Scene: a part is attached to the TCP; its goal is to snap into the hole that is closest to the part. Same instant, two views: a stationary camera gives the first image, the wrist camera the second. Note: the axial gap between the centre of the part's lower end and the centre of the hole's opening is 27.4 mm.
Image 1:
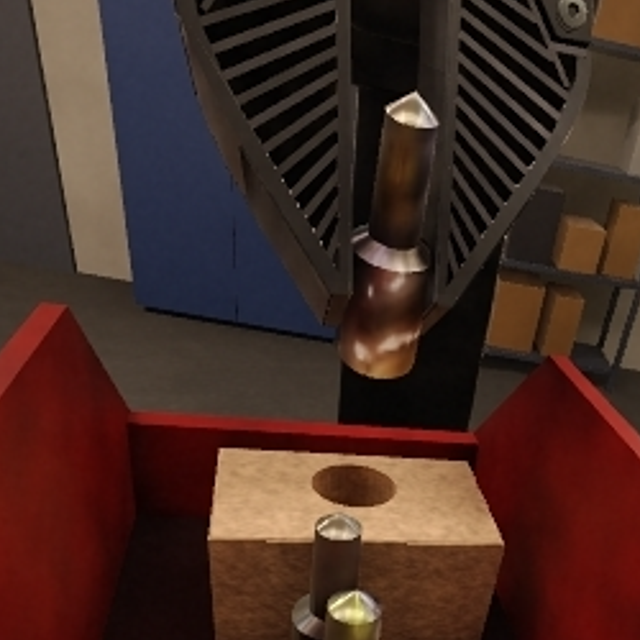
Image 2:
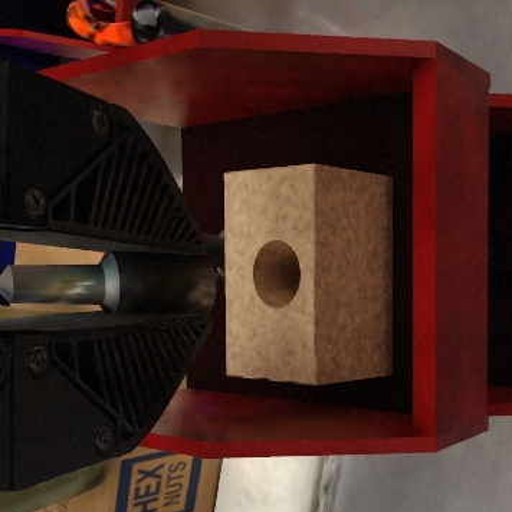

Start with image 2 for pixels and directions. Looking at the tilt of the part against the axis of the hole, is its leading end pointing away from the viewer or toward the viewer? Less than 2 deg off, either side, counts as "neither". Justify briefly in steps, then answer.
Leading end at (203, 284)
30 mm back along its center line: (69, 284)
If it were straight, that would be at (86, 284)
The difference has a component of 22.2 px away from the viewer
At about 2.63 px/mm, that's 22.2 / 2.63 = 8.4 mm
Its back end leans asin(8.4 / 30) = 16° that way, so its leading end points toward the viewer
So: Toward
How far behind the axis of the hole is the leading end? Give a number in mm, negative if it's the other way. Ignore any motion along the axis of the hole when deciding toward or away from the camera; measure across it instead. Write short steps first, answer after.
Image 2: leading end at (203, 284), hole at (276, 274)
Image 1: leading end at (376, 354), hole at (354, 485)
Let g be the gap along the axis, d the offset away from image 2's camera, and s the offset downward in image 2
s ≈ 2.8 mm
In image 2 it looks 17.1 mm out along the axis: 0.73 g + 0.68 d - 0.01 s = 17.1
In image 1 it looks 26.2 mm out along the axis: 0.87 g - 0.49 d + 0.07 s = 26.2
Solving: g = 27.5 mm, d = -4.3 mm
So: -4.3
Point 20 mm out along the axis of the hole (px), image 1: (362, 397)
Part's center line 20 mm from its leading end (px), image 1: (391, 256)
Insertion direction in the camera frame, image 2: [0.57, -0.06, 0.82]
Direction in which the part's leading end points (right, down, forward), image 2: [0.78, -0.04, 0.63]
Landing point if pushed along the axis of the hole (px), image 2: (287, 284)
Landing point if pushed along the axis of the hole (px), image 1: (365, 475)
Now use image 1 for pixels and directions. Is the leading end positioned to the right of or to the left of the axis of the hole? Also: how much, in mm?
2.1 mm right
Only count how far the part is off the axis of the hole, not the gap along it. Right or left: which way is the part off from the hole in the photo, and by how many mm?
Right, 2.1 mm
